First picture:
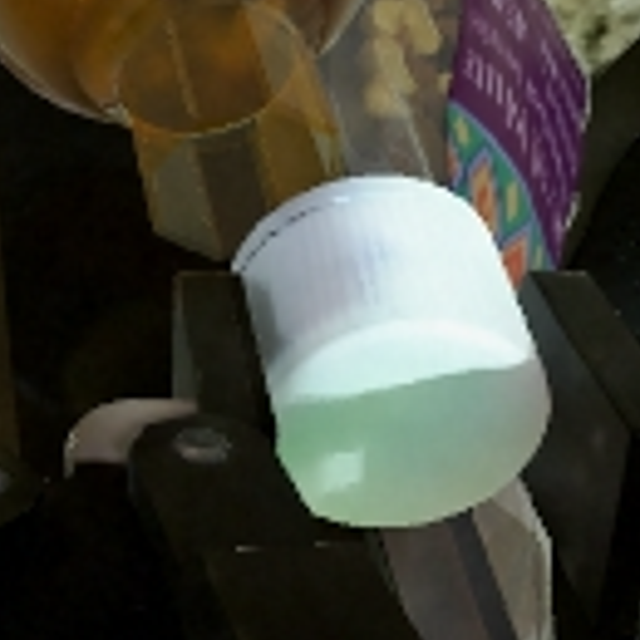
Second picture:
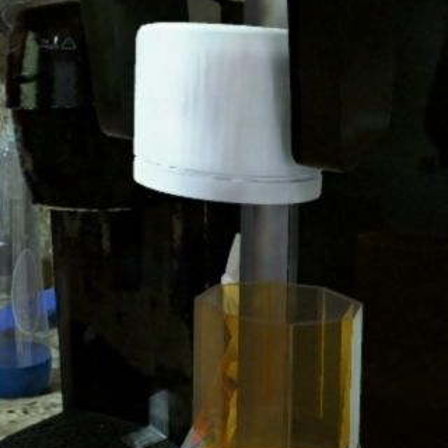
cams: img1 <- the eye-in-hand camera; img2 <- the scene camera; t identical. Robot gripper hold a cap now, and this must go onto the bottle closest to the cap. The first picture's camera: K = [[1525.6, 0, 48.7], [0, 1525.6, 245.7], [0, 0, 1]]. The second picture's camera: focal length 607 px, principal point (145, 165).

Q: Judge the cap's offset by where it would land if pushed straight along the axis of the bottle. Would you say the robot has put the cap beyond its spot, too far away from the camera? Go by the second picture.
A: Yes
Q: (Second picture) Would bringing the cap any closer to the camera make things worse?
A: No
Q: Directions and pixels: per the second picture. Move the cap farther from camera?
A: No
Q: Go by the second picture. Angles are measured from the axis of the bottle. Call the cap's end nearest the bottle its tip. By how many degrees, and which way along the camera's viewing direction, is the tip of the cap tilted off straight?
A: 6° away from the camera
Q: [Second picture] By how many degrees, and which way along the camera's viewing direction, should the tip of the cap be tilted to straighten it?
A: 6° toward the camera
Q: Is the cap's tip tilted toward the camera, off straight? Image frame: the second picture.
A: No.
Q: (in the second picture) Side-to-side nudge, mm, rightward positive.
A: 8.5 mm
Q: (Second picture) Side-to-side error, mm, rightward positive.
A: -8.5 mm
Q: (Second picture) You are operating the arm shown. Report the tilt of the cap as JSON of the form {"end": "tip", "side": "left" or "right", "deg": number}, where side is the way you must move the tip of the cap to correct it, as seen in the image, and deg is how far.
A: {"end": "tip", "side": "right", "deg": 5}
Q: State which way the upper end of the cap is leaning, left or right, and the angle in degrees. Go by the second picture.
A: Right, 5 degrees
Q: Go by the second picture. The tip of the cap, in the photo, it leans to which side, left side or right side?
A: left
